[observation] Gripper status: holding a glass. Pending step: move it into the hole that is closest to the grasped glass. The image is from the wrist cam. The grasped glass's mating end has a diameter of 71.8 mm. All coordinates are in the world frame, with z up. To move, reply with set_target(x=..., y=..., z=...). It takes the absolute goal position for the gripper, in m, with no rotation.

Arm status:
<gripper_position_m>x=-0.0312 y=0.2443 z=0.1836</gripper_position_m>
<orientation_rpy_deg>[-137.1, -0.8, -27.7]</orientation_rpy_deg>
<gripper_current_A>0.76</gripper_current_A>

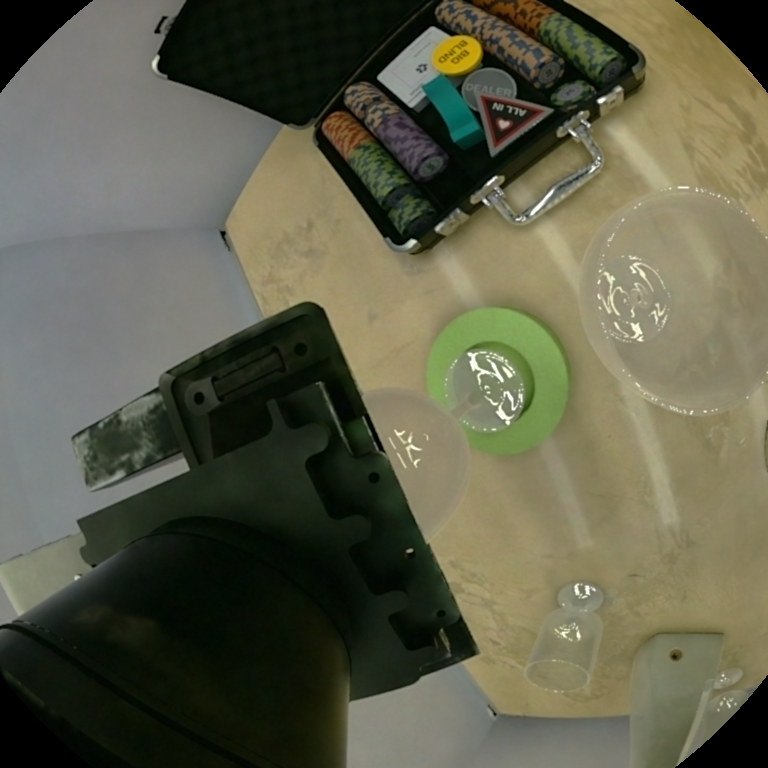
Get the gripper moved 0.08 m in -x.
set_target(x=-0.1112, y=0.2443, z=0.1836)
